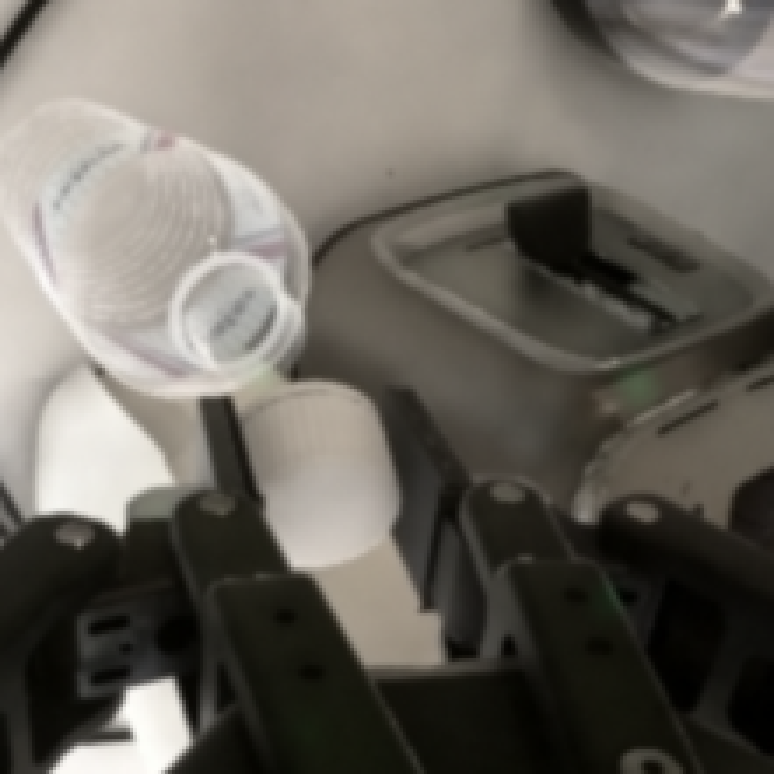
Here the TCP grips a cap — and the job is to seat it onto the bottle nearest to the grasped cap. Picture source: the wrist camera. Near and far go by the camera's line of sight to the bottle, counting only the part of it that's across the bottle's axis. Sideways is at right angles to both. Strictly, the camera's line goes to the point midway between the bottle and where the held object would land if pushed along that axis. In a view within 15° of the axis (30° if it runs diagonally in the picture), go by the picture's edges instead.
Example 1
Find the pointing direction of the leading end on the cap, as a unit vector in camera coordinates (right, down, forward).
[-0.04, -0.66, 0.75]

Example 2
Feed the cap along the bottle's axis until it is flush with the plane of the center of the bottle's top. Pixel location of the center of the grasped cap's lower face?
(220, 357)

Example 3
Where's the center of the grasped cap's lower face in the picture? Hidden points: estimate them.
(304, 440)

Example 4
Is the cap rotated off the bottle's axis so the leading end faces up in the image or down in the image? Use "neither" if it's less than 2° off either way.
up

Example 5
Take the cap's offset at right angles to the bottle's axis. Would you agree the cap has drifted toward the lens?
Yes

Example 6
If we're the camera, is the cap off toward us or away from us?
toward us

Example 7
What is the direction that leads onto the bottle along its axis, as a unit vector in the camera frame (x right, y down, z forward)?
[-0.28, -0.38, 0.88]

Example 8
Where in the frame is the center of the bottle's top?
(258, 338)

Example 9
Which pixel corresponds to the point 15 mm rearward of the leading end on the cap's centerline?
(317, 504)
